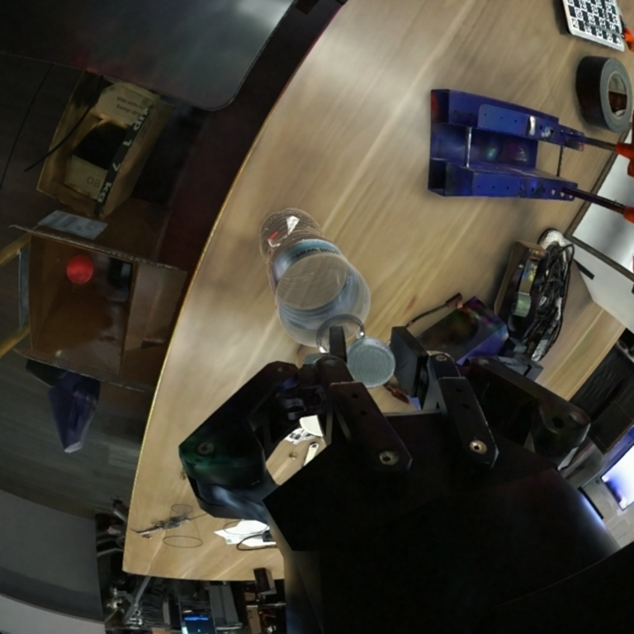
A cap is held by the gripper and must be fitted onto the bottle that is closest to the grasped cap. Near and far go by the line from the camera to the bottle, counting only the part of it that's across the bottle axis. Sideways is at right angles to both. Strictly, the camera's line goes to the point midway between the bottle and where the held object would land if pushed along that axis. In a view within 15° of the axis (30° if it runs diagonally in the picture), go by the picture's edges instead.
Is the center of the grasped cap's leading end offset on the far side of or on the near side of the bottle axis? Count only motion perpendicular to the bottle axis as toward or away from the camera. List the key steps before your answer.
Leading end at [367, 358], bottle at [345, 346]
Gap along the axis ≈ 11.9 mm
Pushed straight on, it lands at [360, 345]
Its miss has a component of 5.0 px to the far side
Scale that way ≈ 1.29 px/mm
Offset = 5.0 / 1.29 = 3.9 mm
Final answer: Far side
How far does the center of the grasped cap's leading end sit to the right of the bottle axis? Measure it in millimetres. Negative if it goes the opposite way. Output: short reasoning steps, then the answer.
Leading end at [367, 358], bottle at [345, 346]
Gap along the axis ≈ 11.9 mm
Pushed straight on, it lands at [360, 345]
Its miss has a component of 13.6 px right
Scale that way ≈ 1.8 px/mm
Offset = 13.6 / 1.8 = 7.6 mm
Final answer: 7.6
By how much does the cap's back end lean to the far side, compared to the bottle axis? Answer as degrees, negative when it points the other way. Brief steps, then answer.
If it were straight, the cap would be seen about 47° from end-on
It's seen about 30° from end-on
Its back end leans 47 - 30 = 17° to the near side, so its leading end points to the far side
Final answer: -17
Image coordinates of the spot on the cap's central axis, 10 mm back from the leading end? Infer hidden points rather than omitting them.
[371, 367]
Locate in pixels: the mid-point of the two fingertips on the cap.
[366, 342]
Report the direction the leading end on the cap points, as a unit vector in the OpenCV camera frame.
[-0.05, -0.34, 0.94]
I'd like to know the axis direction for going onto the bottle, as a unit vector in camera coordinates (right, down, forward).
[-0.23, -0.55, 0.80]
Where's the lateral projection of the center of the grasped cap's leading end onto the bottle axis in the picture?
[352, 360]
